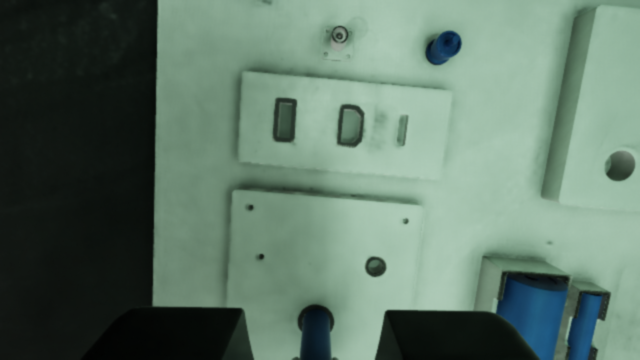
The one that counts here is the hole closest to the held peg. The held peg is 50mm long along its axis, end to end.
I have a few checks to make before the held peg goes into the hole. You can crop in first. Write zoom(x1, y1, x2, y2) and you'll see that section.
zoom(260, 250, 370, 360)
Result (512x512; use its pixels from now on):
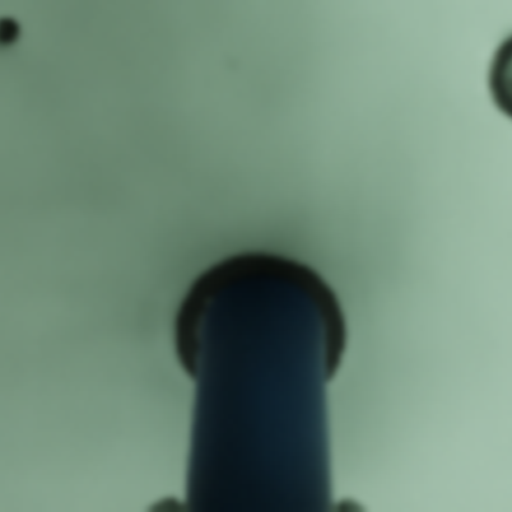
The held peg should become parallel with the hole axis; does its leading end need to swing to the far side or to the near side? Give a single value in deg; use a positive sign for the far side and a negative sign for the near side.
0
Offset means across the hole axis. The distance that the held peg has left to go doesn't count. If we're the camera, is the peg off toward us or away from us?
toward us
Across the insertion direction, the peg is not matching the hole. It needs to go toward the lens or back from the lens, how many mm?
Back from the lens, 2.0 mm.
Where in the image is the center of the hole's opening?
[261, 335]
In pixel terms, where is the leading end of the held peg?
[262, 329]
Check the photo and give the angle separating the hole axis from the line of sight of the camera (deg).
33°
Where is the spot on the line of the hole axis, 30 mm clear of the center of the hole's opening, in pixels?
[259, 502]
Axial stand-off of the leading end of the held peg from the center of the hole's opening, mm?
1.7 mm
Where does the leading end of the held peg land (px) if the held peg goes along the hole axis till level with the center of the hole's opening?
[262, 321]
